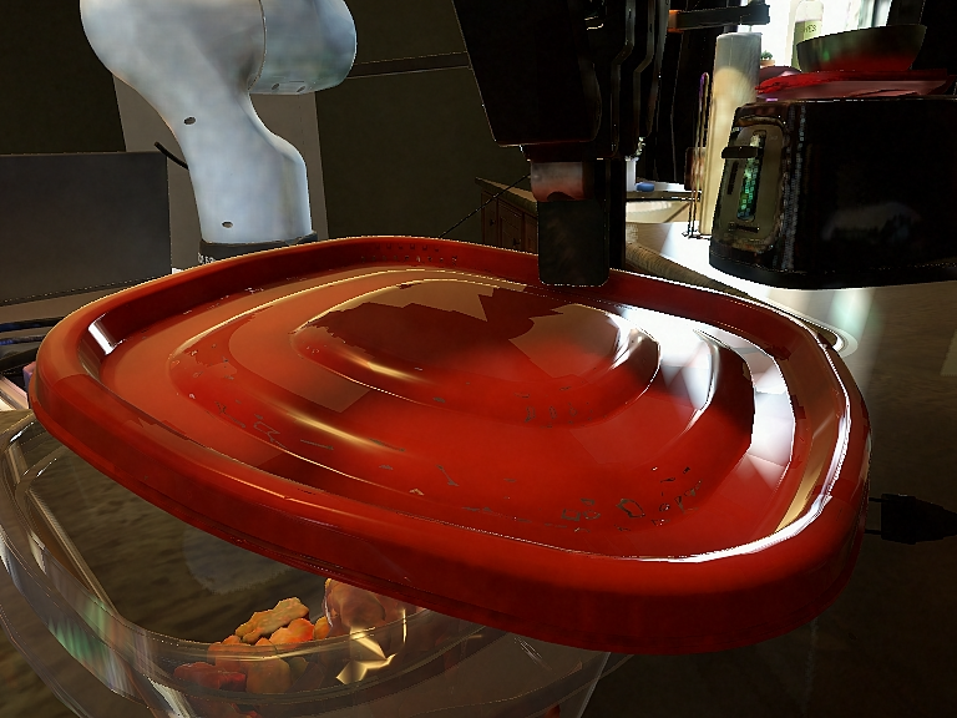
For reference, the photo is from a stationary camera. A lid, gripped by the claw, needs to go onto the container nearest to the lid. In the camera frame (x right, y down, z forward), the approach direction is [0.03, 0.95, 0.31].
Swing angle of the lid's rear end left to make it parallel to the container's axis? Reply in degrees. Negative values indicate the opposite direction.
6
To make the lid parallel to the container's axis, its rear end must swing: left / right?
Left
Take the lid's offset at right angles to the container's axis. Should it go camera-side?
No.
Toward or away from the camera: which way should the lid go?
Away from the camera
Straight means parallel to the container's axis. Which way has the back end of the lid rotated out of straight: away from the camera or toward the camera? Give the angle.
Toward the camera, 5°
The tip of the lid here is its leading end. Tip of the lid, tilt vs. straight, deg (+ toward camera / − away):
-5°
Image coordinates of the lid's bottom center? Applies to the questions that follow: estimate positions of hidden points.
(479, 350)
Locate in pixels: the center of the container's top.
(359, 407)
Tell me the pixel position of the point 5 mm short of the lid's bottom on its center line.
(481, 331)
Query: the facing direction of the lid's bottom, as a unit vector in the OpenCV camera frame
[-0.09, 0.92, 0.38]
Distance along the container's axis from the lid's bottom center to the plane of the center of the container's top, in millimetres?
15.5 mm
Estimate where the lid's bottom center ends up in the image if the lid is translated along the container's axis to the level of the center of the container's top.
(481, 410)
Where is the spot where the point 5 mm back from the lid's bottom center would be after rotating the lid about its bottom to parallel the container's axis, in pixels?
(479, 330)
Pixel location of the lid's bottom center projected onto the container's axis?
(354, 348)
